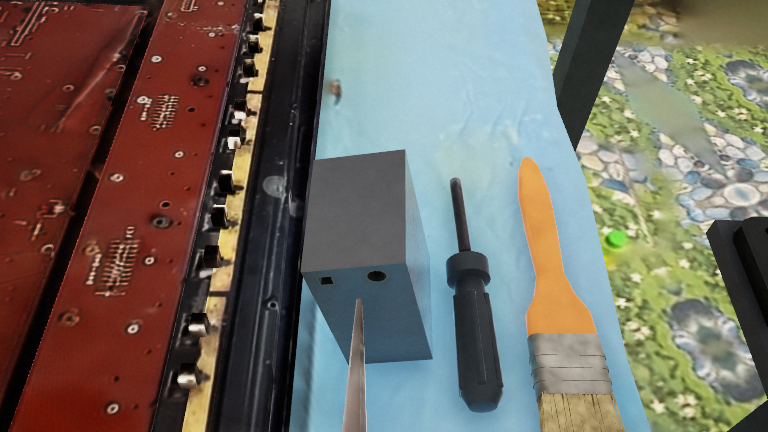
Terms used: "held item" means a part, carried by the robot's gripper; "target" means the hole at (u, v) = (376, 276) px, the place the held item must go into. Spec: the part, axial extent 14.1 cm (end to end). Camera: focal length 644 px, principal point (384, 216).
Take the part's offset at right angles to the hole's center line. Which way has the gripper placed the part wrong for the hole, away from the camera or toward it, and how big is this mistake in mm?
Toward the camera, 3.6 mm.

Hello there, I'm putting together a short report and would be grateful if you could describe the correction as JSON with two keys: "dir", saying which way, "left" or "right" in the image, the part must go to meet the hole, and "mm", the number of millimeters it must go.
{"dir": "right", "mm": 5.8}

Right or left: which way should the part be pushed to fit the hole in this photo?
It should be pushed to the right.

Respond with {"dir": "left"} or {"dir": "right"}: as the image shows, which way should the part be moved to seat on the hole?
{"dir": "right"}

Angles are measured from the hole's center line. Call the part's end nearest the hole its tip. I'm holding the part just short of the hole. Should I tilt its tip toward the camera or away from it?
Toward the camera.

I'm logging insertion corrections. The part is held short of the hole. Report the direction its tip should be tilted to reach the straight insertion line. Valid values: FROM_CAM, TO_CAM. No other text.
TO_CAM

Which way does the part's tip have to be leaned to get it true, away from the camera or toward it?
Toward
